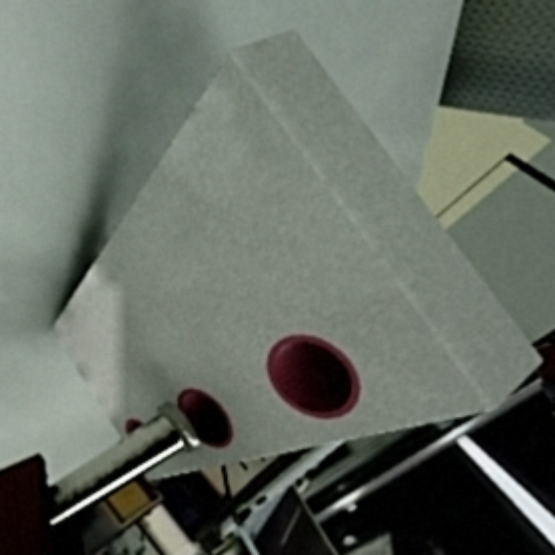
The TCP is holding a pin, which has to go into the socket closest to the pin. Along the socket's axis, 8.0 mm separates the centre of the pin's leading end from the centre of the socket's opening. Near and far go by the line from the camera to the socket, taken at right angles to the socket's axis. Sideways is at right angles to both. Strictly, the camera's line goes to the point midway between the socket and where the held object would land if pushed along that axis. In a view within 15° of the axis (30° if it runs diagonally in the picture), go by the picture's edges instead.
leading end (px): (183, 423)
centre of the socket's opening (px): (203, 418)
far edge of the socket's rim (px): (190, 427)
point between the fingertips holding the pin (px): (27, 495)
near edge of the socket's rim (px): (218, 408)
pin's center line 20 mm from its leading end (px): (125, 461)
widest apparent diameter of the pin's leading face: 58 px
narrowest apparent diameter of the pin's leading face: 14 px
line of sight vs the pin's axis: 76 degrees
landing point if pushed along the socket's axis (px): (202, 410)

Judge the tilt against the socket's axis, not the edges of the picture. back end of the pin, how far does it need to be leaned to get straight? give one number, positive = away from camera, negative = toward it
-19°

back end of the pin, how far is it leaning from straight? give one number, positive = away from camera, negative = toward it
+19°
